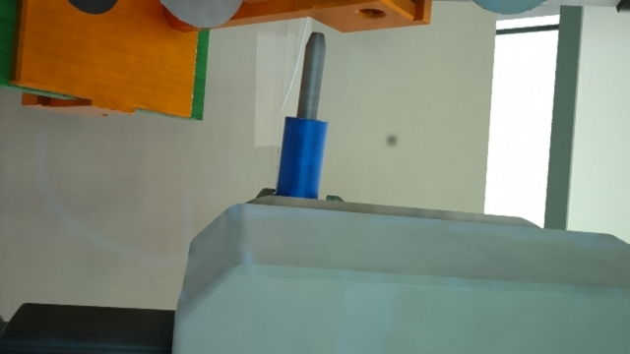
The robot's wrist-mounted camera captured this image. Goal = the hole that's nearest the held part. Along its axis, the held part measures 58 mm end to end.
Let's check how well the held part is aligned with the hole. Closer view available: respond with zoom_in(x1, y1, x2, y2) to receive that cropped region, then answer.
zoom_in(280, 0, 500, 220)
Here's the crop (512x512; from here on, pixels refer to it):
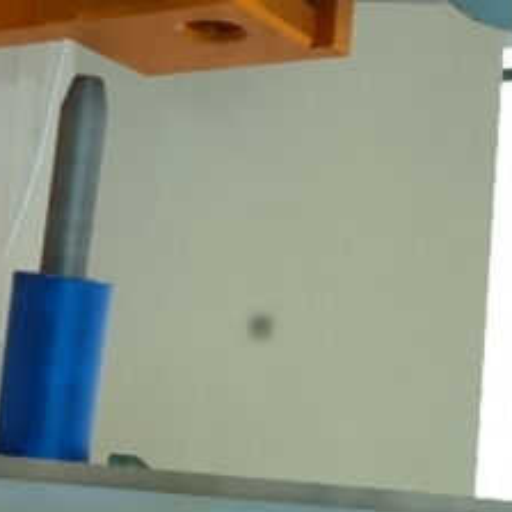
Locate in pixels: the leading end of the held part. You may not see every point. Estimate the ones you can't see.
(89, 76)
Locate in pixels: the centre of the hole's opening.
(212, 30)
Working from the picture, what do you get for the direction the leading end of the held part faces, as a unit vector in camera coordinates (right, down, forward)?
[0.13, -0.98, -0.12]
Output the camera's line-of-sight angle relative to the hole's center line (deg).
74
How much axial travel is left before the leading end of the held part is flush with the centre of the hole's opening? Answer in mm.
3 mm
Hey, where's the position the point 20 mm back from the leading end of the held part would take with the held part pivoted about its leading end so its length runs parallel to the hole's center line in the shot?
(74, 240)
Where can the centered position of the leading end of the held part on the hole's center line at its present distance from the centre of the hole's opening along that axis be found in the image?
(210, 60)
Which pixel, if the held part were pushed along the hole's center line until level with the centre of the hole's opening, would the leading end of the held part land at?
(91, 48)
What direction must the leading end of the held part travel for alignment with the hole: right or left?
right
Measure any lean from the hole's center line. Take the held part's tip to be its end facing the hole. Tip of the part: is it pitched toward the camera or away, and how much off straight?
Toward, 7°
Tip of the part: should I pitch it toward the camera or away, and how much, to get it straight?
Away, 7°
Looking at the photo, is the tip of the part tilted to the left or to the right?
To the right.
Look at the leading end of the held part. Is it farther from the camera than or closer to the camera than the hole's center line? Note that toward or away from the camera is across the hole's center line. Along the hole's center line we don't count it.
farther
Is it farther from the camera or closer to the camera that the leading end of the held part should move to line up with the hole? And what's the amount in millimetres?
12 mm closer
